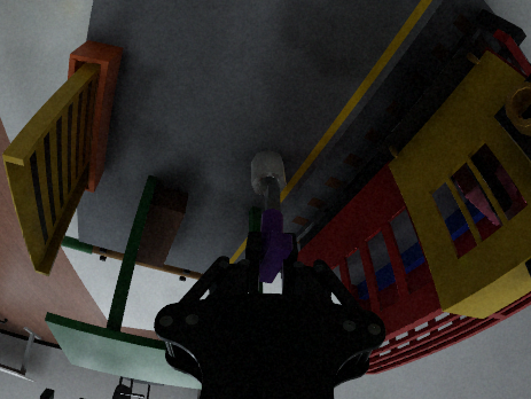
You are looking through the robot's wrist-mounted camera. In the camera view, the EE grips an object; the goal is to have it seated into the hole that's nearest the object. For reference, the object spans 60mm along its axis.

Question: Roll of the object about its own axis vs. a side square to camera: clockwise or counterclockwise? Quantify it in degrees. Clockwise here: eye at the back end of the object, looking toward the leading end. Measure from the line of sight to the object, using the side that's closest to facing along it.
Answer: Hard to tell from this view: probably between 40° clockwise and 8° clockwise. A closer look or another angle would help.
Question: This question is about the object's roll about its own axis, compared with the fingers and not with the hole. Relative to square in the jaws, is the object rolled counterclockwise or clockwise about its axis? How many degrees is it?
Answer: Hard to tell from this view: somewhere between 31° clockwise and 1° counterclockwise. A closer look or another angle would help.
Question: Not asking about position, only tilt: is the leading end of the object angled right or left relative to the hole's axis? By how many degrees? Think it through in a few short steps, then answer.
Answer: Leading end at [272, 187]
50 mm back along its center line: [271, 251]
If it were straight, that would be at [277, 252]
The difference has a component of 5.7 px left
At about 1.84 px/mm, that's 5.7 / 1.84 = 3.1 mm
Its back end leans asin(3.1 / 50) = 4° that way, so its leading end points right
So: right, 4°
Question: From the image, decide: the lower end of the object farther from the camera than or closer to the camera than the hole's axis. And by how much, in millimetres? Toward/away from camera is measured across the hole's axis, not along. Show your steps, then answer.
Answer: Leading end at [272, 187], hole at [269, 185]
Gap along the axis ≈ 8.1 mm
Pushed straight in, it lands at [271, 179]
Its miss has a component of 5.6 px closer to the camera
Scale that way ≈ 1.09 px/mm
Offset = 5.6 / 1.09 = 5.1 mm
So: closer, 5.1 mm
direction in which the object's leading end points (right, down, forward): [0.11, -0.79, 0.61]
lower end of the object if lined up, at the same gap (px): [269, 193]
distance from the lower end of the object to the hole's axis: 5.7 mm
